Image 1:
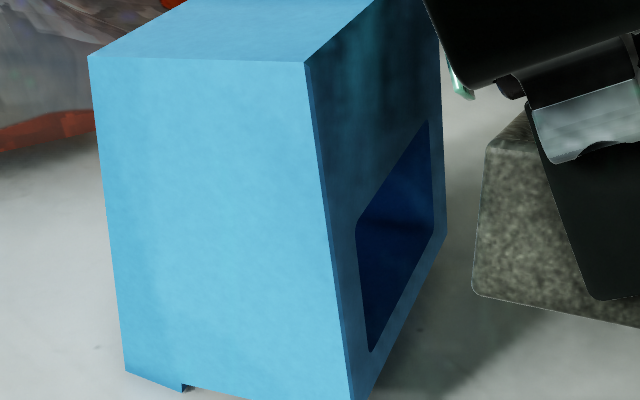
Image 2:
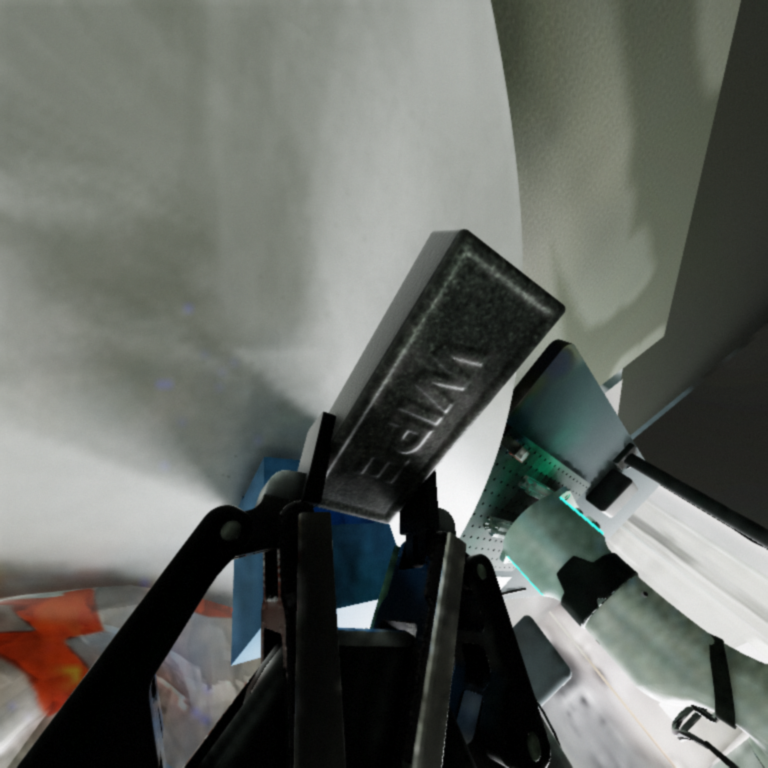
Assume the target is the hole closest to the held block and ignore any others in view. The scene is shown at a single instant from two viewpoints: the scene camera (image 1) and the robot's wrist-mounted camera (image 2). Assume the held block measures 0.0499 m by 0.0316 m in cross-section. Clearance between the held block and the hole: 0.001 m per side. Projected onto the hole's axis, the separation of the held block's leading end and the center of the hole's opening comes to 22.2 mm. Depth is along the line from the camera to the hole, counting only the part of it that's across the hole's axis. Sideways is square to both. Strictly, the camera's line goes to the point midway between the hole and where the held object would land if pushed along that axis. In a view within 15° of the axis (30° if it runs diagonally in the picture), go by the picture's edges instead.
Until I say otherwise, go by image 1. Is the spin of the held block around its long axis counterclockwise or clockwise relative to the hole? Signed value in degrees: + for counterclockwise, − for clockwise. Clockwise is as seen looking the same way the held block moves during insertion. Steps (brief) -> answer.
Across its leading end, its midline runs from (494, 253) to (510, 116)
Matched to the hole, that would run from (498, 246) to (506, 122)
So it's rolled about 14° clockwise
Final answer: -14
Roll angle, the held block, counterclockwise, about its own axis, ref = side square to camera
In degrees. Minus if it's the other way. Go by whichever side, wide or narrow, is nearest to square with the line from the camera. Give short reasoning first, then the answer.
Across its leading end, its midline runs from (494, 253) to (510, 116)
Square to the camera, that would run from (490, 257) to (513, 116)
So it's rolled about 17° counterclockwise
Final answer: 17
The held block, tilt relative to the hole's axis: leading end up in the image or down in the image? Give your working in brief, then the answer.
Leading end at (502, 187)
10 mm back along its center line: (549, 194)
If it were straight, that would be at (549, 191)
The difference has a component of 2.8 px down in the image
At about 4.71 px/mm, that's 2.8 / 4.71 = 0.6 mm
Its rear end leans asin(0.6 / 10) = 3° that way, so its leading end points up in the image
Final answer: Up
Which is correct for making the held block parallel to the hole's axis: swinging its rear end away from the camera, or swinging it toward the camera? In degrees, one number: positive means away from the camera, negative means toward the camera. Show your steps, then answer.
Leading end at (502, 187)
10 mm back along its center line: (549, 194)
If it were straight, that would be at (549, 191)
The difference has a component of 0.1 px away from the camera
At about 0.57 px/mm, that's 0.1 / 0.57 = 0.2 mm
Its rear end leans asin(0.2 / 10) = 1° that way, so its leading end points toward the camera
Final answer: -1
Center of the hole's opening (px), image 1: (400, 228)
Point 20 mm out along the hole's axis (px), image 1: (487, 238)
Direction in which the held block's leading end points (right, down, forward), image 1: [-0.91, -0.16, 0.39]
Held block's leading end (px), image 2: (345, 489)
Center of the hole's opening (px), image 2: (332, 497)
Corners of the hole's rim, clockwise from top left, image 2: (287, 470), (361, 476), (375, 523), (291, 526)
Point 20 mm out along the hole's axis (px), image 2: (347, 476)
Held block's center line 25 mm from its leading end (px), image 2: (367, 456)
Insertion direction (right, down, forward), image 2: [-0.50, 0.76, 0.40]
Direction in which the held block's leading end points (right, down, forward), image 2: [-0.50, 0.79, 0.35]
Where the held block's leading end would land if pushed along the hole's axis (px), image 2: (327, 513)
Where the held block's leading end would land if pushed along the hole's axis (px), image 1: (404, 178)
